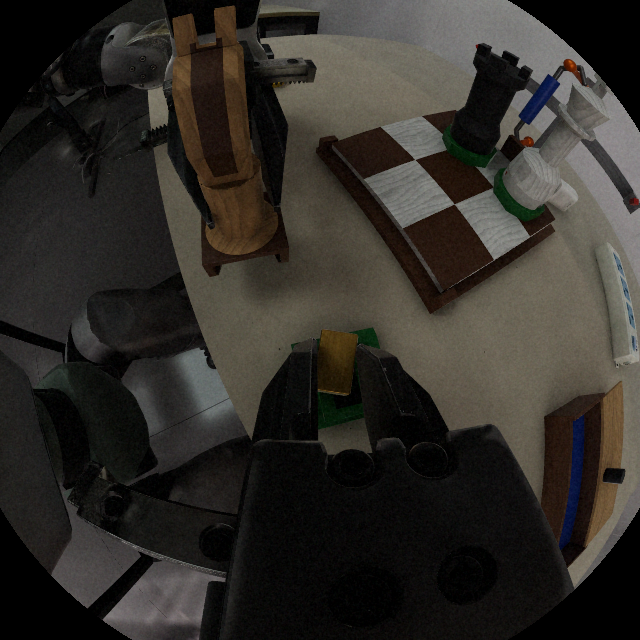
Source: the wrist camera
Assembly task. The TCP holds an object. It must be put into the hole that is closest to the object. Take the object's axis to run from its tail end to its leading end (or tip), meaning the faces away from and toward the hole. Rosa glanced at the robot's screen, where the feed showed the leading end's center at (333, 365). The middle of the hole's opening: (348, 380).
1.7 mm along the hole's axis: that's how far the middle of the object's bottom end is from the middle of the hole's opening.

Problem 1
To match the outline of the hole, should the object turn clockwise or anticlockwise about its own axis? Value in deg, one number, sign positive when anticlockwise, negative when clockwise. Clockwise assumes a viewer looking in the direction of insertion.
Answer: 22.4

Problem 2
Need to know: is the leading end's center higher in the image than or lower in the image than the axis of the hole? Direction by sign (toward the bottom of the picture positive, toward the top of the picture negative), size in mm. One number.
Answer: -6.8

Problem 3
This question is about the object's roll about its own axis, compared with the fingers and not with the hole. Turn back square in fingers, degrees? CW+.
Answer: -9.2°

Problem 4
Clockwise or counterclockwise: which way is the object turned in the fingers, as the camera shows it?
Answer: clockwise

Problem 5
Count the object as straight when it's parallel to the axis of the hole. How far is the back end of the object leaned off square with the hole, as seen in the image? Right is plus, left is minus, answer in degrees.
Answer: -5.5°

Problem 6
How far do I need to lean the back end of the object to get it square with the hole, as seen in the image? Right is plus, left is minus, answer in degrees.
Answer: 5.5°
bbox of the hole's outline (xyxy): [323, 348, 372, 413]
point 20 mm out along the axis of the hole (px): (359, 378)
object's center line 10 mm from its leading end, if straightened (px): (337, 363)
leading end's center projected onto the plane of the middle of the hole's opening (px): (333, 366)
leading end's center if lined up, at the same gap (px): (349, 380)
